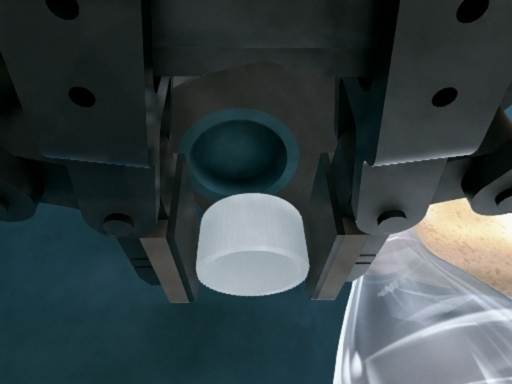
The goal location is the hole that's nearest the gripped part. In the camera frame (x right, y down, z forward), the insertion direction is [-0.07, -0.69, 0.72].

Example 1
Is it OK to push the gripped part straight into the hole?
Not yet. Swing the gripped part's rear end 2.6° right and 7.9° toward the camera, pivoting on its leading end. Move the gripped part 2.9 mm left and 4.6 mm toward the camera. Then guide it straight in.
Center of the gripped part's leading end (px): [251, 221]
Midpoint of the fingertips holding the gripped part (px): [252, 258]
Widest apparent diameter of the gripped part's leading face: 99 px
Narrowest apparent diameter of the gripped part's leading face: 56 px
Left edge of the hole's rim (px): [189, 164]
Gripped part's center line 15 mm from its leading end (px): [252, 265]
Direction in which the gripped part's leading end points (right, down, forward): [-0.02, -0.78, 0.62]
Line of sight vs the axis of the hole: 38.7°
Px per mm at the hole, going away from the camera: 2.3
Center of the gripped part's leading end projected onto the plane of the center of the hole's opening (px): [247, 171]
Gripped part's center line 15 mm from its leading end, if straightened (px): [254, 261]
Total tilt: 8.3°
